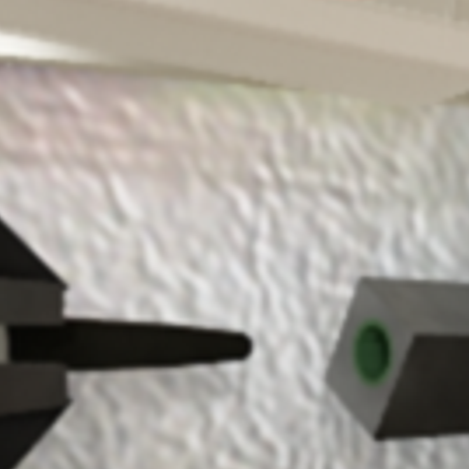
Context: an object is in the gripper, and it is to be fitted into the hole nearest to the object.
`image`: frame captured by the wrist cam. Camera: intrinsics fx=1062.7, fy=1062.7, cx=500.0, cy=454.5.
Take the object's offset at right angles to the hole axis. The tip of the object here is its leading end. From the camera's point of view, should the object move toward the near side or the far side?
Toward the near side.
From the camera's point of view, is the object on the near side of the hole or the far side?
The far side.
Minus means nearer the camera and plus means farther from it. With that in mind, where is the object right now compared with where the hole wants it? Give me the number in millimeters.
+4 mm
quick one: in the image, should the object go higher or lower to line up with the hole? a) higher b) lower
b
